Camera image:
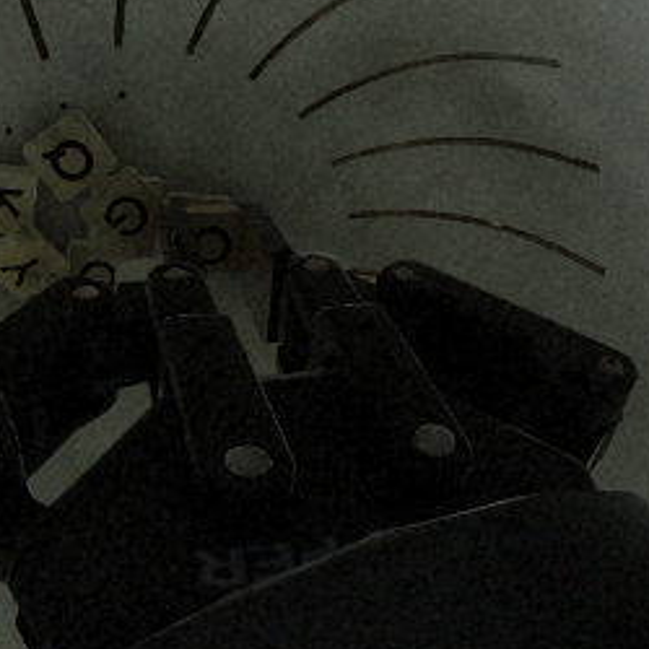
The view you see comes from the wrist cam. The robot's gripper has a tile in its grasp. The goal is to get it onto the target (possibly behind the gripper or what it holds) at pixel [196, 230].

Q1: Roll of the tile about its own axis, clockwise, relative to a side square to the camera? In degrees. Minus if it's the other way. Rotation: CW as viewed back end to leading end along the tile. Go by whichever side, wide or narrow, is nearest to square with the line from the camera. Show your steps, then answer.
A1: Across its leading end, its midline runs from (173, 238) to (241, 235)
Square to the camera, that would run from (175, 249) to (239, 224)
So it's rolled about 22° clockwise
Answer: 22

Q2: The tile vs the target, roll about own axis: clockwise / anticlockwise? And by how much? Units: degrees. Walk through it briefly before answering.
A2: Across its leading end, its midline runs from (173, 238) to (241, 235)
Matched to the target, that would run from (173, 233) to (240, 240)
So it's rolled about 8° anticlockwise
Answer: 8 deg anticlockwise

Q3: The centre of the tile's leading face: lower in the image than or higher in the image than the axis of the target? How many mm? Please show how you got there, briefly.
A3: Leading end at (207, 237), target at (196, 230)
Gap along the axis ≈ 6.9 mm
Pushed straight on, it lands at (201, 227)
Its miss has a component of 2.4 px toward the top of the picture
Scale that way ≈ 3.29 px/mm
Offset = 2.4 / 3.29 = 0.7 mm
Answer: 0.7 mm higher
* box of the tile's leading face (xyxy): [172, 204, 243, 268]
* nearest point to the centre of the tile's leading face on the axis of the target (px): (202, 239)
